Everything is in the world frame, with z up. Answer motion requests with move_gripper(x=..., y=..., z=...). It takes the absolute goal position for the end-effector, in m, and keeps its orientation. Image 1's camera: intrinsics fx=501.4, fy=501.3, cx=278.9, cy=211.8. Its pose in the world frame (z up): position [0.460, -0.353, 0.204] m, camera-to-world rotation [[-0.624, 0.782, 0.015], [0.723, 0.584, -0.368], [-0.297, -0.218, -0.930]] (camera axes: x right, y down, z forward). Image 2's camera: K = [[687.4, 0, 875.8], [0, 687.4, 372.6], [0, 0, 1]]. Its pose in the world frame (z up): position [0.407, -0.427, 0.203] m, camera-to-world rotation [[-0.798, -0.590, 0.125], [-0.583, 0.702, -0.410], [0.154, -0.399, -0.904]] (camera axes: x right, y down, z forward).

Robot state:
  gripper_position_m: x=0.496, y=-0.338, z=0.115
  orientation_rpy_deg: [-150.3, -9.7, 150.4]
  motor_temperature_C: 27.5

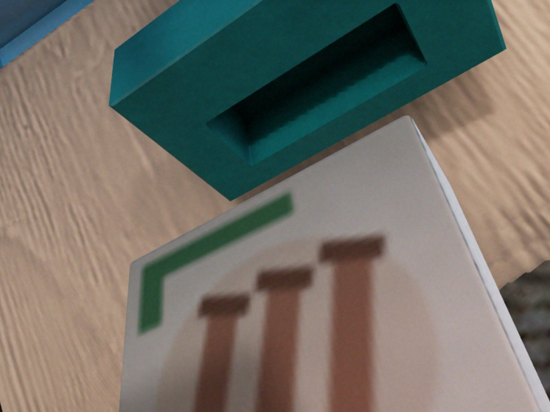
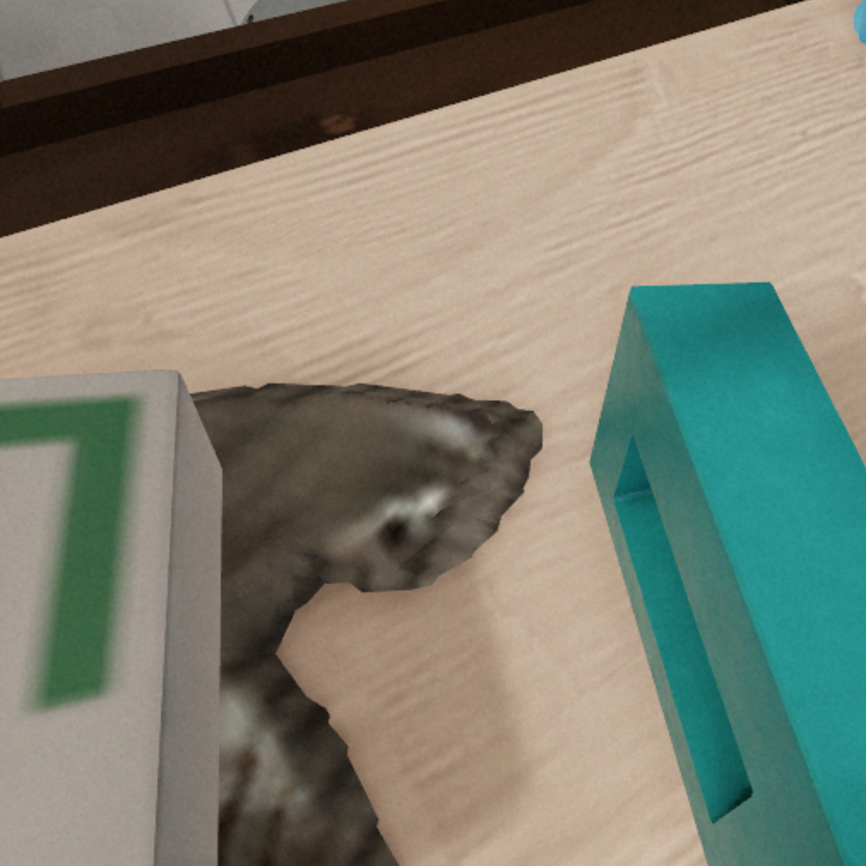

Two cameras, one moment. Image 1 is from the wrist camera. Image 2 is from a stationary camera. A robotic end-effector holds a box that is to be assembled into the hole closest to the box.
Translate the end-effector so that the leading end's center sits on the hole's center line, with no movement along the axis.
move_gripper(x=0.490, y=-0.325, z=0.096)

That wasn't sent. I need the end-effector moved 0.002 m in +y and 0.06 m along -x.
move_gripper(x=0.436, y=-0.336, z=0.115)
